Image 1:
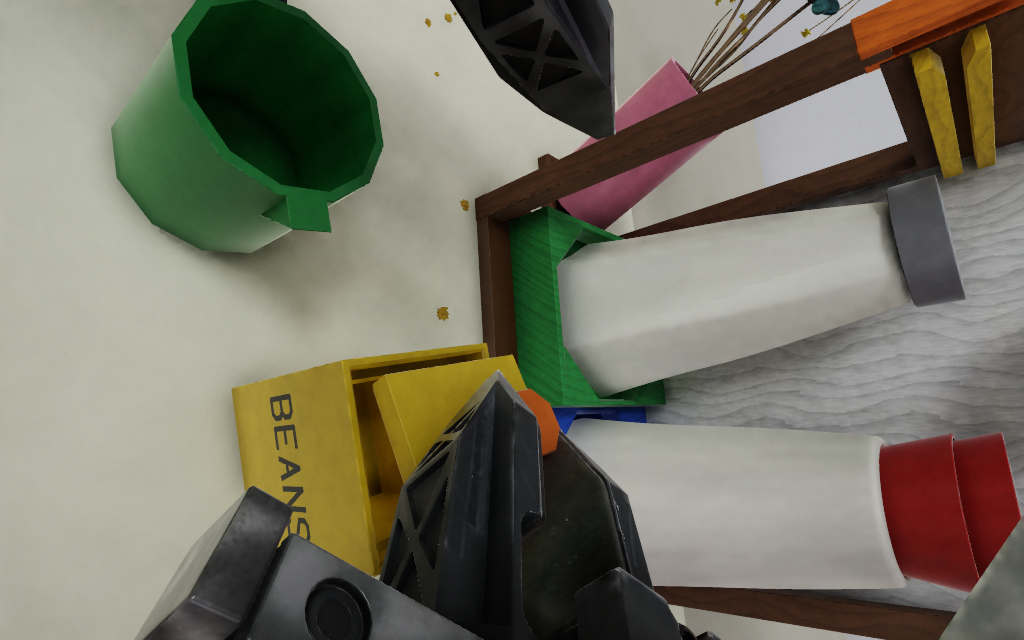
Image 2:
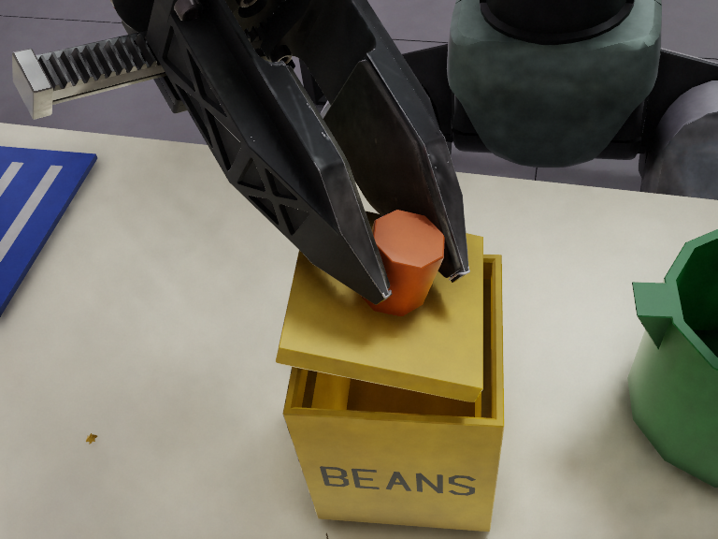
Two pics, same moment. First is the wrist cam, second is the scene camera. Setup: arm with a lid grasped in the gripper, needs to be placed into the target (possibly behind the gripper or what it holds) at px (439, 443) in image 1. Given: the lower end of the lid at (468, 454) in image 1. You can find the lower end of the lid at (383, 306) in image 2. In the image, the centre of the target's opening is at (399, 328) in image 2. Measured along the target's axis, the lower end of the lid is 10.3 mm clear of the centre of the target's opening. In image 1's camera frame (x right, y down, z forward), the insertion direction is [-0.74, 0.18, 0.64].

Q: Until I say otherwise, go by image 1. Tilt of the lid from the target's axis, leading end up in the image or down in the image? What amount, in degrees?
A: Down, 15.7°

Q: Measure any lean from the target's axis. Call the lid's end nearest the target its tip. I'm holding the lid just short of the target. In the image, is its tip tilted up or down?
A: Down

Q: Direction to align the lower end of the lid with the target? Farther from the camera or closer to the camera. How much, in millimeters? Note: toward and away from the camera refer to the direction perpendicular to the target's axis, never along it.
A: Closer, 1.3 mm

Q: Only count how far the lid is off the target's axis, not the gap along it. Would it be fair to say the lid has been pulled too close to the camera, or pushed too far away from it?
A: pushed

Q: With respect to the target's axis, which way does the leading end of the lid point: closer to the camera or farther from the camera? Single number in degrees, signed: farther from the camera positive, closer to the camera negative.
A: +4.1

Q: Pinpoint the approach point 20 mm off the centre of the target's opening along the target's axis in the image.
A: (490, 439)

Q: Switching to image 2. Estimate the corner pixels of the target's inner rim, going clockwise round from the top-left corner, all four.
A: (320, 254), (494, 259), (495, 418), (292, 407)

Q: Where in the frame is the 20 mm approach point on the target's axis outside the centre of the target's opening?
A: (395, 279)

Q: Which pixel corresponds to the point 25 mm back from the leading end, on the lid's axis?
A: (408, 240)

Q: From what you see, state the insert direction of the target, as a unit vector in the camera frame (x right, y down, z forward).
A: [0.09, 0.63, 0.77]

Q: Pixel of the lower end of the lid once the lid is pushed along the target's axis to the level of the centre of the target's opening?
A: (385, 330)

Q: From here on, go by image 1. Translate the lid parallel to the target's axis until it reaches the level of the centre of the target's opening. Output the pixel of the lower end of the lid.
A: (442, 455)
